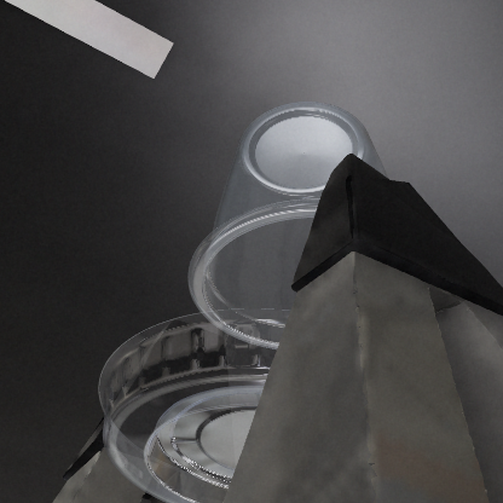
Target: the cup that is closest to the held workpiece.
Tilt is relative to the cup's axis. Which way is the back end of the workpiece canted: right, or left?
It's canted left.

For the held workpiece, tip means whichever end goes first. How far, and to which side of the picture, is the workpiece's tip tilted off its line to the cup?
3° to the right

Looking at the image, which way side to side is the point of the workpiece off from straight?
Right

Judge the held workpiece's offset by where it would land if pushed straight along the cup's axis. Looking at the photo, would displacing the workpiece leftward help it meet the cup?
No

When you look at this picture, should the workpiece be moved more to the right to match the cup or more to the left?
right

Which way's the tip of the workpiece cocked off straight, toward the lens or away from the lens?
Away

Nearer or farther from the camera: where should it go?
farther
